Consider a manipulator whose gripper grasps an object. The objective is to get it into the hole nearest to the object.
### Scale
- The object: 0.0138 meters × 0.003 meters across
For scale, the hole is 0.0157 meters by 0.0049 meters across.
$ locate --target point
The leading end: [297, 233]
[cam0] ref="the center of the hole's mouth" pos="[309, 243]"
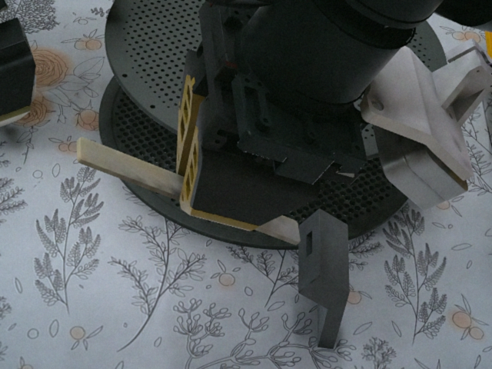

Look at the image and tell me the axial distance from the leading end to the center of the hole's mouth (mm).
9.9
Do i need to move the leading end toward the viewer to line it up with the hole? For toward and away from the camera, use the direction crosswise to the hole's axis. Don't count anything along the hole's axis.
No
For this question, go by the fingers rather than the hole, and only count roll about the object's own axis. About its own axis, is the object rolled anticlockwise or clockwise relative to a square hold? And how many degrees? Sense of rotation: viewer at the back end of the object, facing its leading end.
1.2 deg clockwise
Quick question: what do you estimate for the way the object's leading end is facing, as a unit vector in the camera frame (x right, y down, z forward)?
[0.78, 0.31, 0.54]
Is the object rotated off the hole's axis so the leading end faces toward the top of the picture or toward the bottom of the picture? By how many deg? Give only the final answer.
7.0 deg up
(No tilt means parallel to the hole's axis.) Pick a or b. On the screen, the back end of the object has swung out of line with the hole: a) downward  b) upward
a
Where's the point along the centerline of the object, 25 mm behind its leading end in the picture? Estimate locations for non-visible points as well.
[259, 218]
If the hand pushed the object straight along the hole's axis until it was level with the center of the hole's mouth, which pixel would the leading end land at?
[312, 242]
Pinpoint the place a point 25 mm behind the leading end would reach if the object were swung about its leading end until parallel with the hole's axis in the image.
[258, 211]
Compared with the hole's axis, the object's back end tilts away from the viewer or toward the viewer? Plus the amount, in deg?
8.9 deg toward
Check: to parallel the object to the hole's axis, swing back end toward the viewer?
No
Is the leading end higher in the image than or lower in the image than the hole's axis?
Higher
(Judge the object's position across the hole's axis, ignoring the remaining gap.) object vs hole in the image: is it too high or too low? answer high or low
high
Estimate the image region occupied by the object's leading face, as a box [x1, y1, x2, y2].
[294, 221, 301, 246]
